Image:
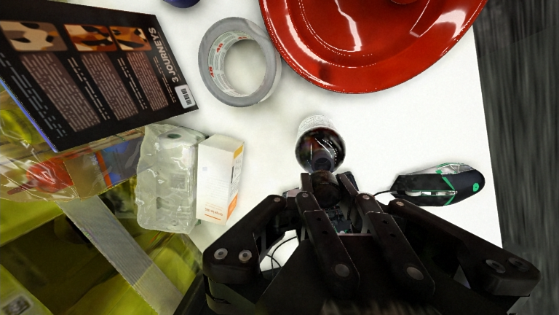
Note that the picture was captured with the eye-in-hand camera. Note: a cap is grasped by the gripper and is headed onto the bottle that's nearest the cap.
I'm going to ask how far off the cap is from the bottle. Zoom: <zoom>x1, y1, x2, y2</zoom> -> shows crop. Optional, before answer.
<zoom>280, 140, 380, 240</zoom>
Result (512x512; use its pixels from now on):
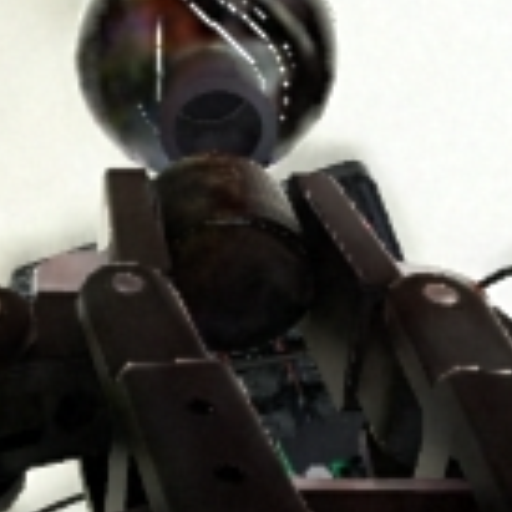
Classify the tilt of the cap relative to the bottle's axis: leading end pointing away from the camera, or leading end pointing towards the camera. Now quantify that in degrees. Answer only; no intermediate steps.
Towards, 3.1 deg
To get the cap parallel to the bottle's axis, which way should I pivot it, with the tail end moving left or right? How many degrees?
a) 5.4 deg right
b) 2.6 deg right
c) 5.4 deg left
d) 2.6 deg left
c
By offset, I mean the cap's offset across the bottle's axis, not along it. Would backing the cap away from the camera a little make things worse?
Yes
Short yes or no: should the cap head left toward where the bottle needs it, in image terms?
No
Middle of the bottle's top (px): (217, 130)
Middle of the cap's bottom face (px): (209, 219)
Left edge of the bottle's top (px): (158, 139)
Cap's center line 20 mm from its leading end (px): (231, 288)
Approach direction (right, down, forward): [0.14, -0.38, 0.92]
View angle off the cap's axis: 33.5 deg
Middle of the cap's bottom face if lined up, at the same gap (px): (226, 181)
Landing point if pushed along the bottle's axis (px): (202, 166)
